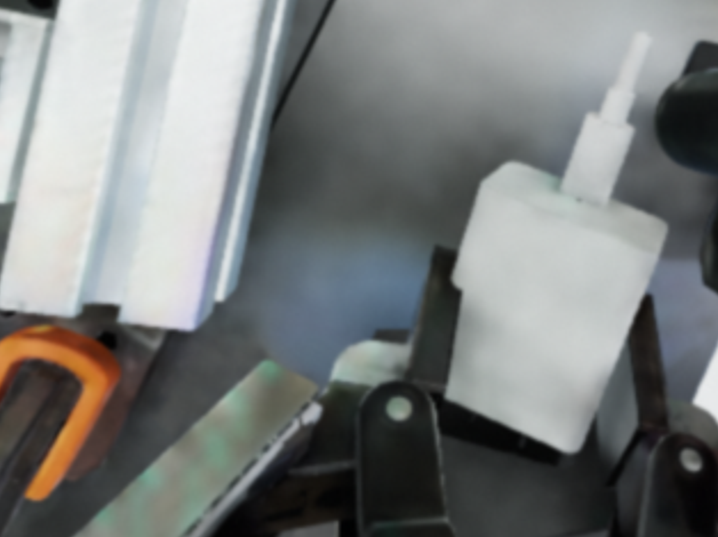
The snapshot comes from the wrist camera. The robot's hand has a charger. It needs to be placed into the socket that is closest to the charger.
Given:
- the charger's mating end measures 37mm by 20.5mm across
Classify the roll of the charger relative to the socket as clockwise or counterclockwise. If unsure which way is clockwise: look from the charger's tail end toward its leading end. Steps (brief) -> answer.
Across its leading end, its midline runs from (468,415) to (526,441)
Matched to the socket, that would run from (467,418) to (527,437)
So it's rolled about 11° clockwise
So: Clockwise

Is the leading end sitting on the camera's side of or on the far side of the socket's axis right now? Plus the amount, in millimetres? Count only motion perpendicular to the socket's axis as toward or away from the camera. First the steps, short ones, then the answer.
Leading end at (497,428), socket at (495,415)
Gap along the axis ≈ 0.2 mm
Pushed straight in, it lands at (497,428)
Its miss has a component of 12.3 px towards the camera
Scale that way ≈ 2.97 px/mm
Offset = 12.3 / 2.97 = 4.1 mm
So: Camera's side, 4.1 mm

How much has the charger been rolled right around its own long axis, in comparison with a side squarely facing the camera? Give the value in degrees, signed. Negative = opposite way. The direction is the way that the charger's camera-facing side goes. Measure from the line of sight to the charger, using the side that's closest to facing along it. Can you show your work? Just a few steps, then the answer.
Across its leading end, its midline runs from (468,415) to (526,441)
Square to the camera, that would run from (467,417) to (527,438)
So it's rolled about 6° left
So: -6

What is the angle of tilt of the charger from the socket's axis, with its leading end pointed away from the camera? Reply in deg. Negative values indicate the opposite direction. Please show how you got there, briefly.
Leading end at (497,428)
50 mm back along its center line: (567,230)
If it were straight, that would be at (563,230)
The difference has a component of 1.6 px away from the camera
At about 1.98 px/mm, that's 1.6 / 1.98 = 0.8 mm
Its tail end leans asin(0.8 / 50) = 1° that way, so its leading end points towards the camera
So: -1

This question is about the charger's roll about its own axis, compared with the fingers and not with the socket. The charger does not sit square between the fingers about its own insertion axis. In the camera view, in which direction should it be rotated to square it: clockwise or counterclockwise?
Counterclockwise

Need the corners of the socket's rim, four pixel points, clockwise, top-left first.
(425,364), (576,407), (573,471), (401,423)

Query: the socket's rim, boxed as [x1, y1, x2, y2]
[401, 364, 576, 471]

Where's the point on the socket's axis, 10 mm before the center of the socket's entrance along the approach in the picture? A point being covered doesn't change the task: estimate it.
(507,378)

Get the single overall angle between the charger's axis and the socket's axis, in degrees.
1°
